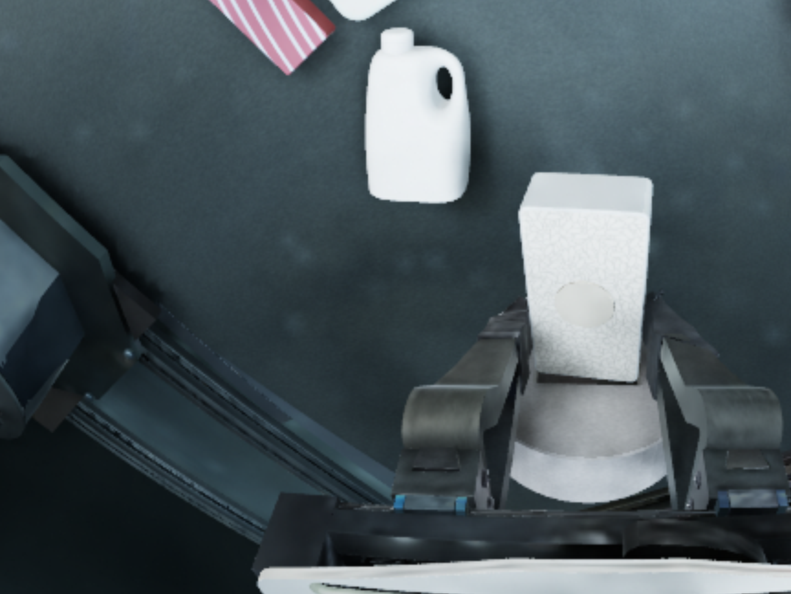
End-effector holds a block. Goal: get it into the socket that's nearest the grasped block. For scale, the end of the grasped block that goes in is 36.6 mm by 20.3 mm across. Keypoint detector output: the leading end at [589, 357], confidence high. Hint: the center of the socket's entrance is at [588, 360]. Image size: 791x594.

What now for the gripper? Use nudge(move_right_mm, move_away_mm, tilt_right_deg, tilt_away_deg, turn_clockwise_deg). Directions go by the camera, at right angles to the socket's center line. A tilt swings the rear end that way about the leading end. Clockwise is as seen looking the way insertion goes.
nudge(-0.5, -0.1, 1, 0, -7)

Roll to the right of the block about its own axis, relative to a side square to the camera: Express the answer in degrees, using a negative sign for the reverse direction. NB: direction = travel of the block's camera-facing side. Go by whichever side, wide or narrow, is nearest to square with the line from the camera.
-7

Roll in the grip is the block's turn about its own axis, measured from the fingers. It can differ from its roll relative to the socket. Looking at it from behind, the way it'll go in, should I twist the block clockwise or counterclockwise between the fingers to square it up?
counterclockwise
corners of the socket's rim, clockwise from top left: [537, 337], [639, 339], [642, 385], [532, 383]
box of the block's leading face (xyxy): [535, 333, 640, 383]
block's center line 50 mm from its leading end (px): [589, 246]
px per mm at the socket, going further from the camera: 2.0
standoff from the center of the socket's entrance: 0.0018 m
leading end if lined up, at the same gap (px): [588, 357]
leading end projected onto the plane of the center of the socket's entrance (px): [589, 360]
